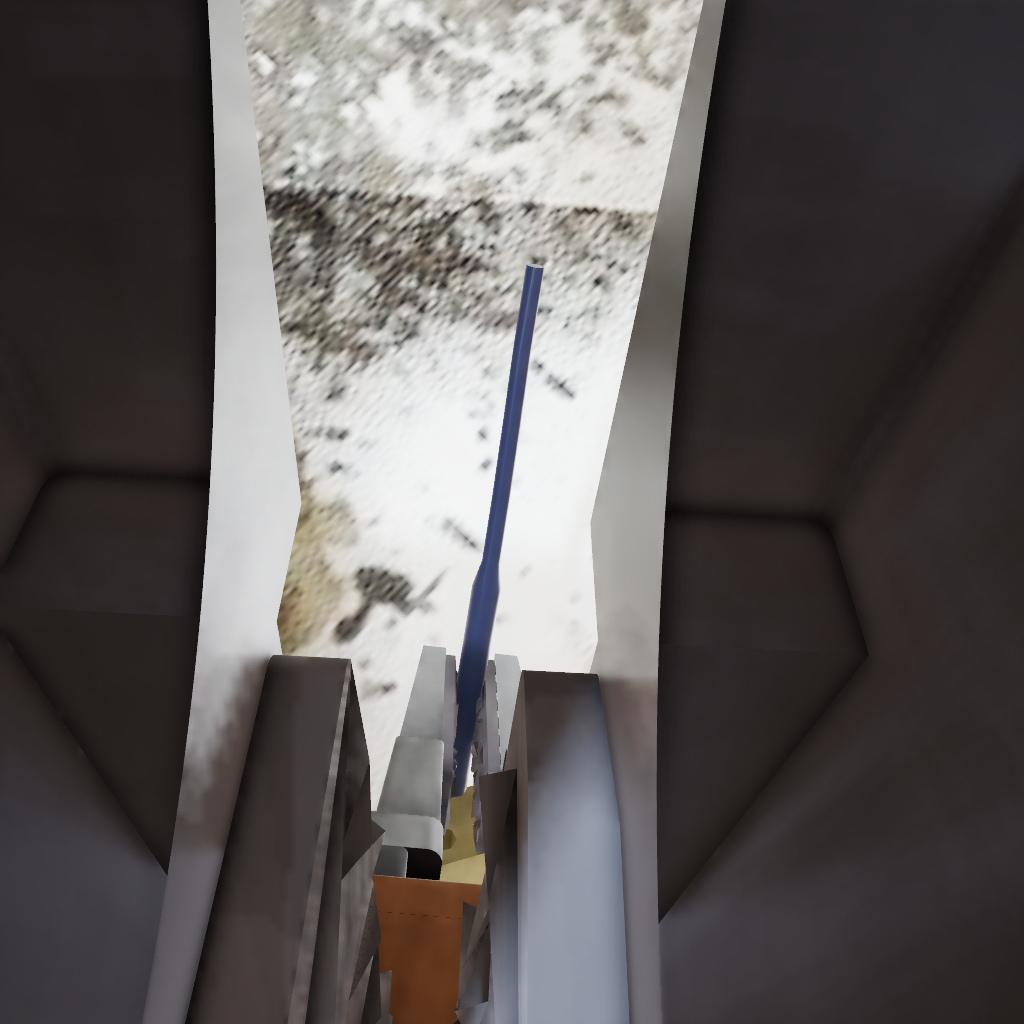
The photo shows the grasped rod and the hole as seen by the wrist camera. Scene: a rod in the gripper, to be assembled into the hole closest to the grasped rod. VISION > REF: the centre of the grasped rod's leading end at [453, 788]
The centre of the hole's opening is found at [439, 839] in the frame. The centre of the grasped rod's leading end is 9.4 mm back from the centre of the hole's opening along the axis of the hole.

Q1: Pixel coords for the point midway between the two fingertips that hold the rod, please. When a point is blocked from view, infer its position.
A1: [465, 689]

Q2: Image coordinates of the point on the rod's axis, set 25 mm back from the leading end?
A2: [469, 684]

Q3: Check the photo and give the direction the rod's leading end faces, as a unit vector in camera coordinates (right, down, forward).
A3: [-0.15, 0.89, 0.42]

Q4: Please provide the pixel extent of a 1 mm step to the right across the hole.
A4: 5.1

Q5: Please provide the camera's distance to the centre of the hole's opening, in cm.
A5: 19.7 cm

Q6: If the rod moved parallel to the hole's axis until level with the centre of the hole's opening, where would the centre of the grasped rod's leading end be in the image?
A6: [451, 824]

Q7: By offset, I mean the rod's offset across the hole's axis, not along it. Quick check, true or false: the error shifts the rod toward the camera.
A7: False

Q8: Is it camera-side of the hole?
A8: No.

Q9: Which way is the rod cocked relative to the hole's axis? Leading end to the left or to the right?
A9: left

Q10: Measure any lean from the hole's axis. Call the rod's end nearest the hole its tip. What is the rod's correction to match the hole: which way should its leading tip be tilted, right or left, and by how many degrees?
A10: Right, 5 degrees

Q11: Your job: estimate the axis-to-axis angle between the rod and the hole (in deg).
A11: 5 degrees
